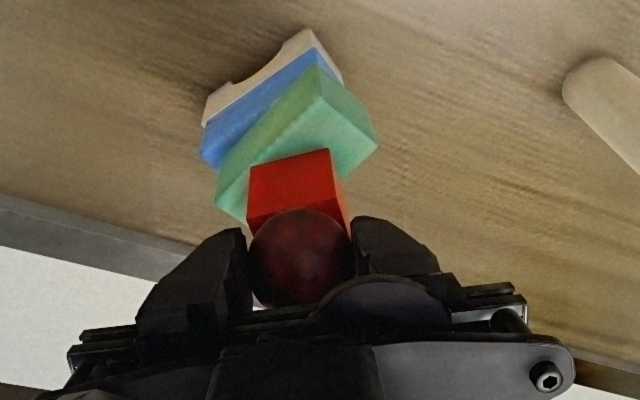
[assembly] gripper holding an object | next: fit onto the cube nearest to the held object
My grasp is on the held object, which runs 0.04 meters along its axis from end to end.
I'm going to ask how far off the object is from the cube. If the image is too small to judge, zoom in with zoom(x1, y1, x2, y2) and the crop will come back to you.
zoom(160, 130, 400, 370)
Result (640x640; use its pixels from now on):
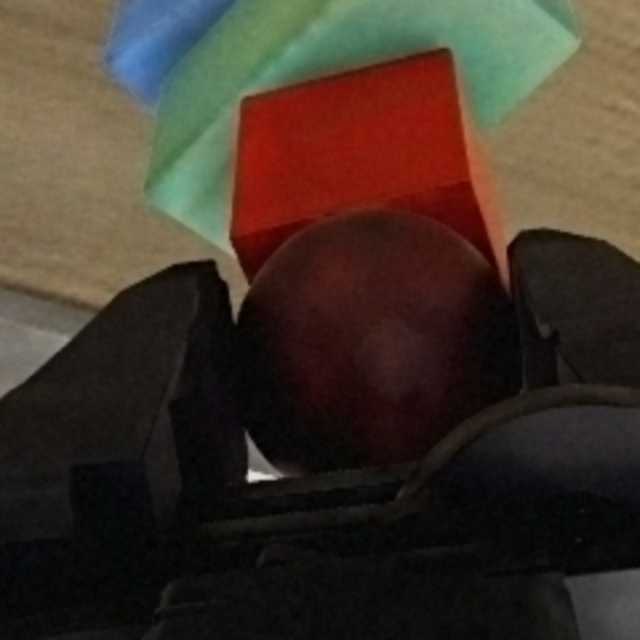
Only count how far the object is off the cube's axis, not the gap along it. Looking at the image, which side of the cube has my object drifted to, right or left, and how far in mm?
Left, 0.6 mm
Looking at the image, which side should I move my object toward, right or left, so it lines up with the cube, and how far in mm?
Right, 0.6 mm
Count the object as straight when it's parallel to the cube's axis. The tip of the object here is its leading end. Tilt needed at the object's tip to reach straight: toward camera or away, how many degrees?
Toward, 4°
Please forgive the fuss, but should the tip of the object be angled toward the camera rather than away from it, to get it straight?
Yes
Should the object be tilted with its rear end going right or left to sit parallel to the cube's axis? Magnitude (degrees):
0 degrees
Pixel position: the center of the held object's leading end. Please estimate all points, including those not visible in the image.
[374, 306]
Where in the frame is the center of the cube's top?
[379, 298]
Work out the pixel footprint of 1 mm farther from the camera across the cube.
6.3
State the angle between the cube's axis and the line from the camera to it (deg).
42
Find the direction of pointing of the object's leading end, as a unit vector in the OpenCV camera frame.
[-0.07, -0.55, 0.83]
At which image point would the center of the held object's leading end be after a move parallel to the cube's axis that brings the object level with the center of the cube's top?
[373, 297]
